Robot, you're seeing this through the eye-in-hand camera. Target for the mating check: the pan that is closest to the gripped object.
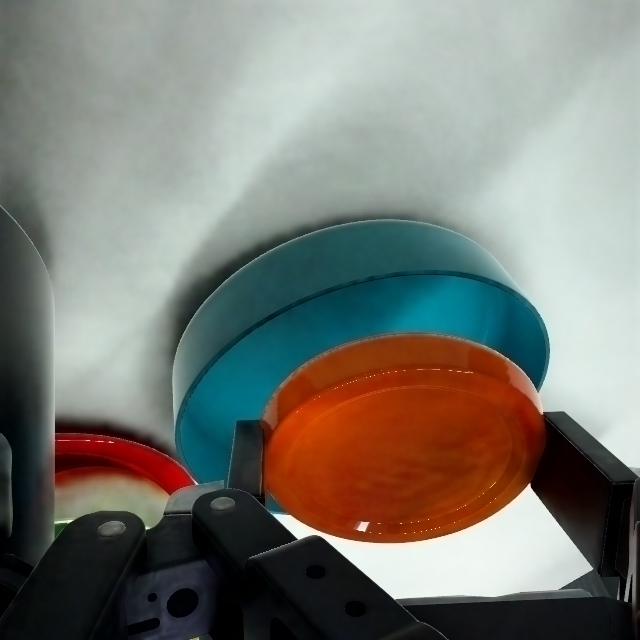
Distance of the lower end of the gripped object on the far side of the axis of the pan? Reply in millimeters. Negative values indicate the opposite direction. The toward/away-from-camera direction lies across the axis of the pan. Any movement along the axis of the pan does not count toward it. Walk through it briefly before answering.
Leading end at [396, 431], pan at [368, 414]
Gap along the axis ≈ 22.0 mm
Pushed straight in, it lands at [372, 367]
Its miss has a component of 42.4 px to the near side
Scale that way ≈ 2.05 px/mm
Offset = 42.4 / 2.05 = 20.7 mm
Answer: -20.7

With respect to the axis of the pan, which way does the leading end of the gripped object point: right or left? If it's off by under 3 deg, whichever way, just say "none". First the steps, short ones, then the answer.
Leading end at [396, 431]
10 mm back along its center line: [402, 464]
If it were straight, that would be at [408, 464]
The difference has a component of 5.4 px left
At about 4.1 px/mm, that's 5.4 / 4.1 = 1.3 mm
Its tail end leans asin(1.3 / 10) = 7° that way, so its leading end points right
Answer: right

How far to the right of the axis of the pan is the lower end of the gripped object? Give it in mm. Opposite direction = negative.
5.6

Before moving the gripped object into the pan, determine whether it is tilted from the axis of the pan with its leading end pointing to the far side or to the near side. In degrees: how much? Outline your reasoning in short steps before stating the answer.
If it were straight, the gripped object would be seen about 58° from end-on
It's seen about 52° from end-on
Its tail end leans 58 - 52 = 6° to the near side, so its leading end points to the far side
Answer: 6 deg to the far side

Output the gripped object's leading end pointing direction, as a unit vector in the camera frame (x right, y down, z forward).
[-0.07, -0.66, 0.75]
